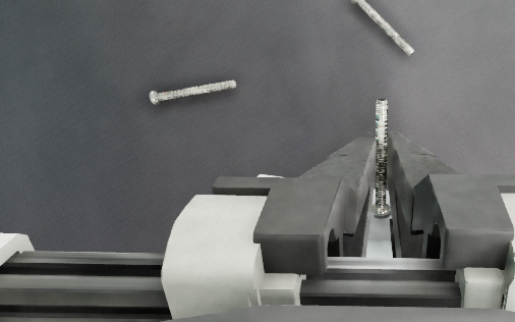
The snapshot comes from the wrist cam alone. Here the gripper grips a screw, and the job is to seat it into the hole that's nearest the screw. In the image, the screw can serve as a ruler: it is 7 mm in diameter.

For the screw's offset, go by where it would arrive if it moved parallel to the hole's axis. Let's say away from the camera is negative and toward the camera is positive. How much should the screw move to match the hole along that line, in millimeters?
-4 mm

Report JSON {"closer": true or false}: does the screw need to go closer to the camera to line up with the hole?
{"closer": false}
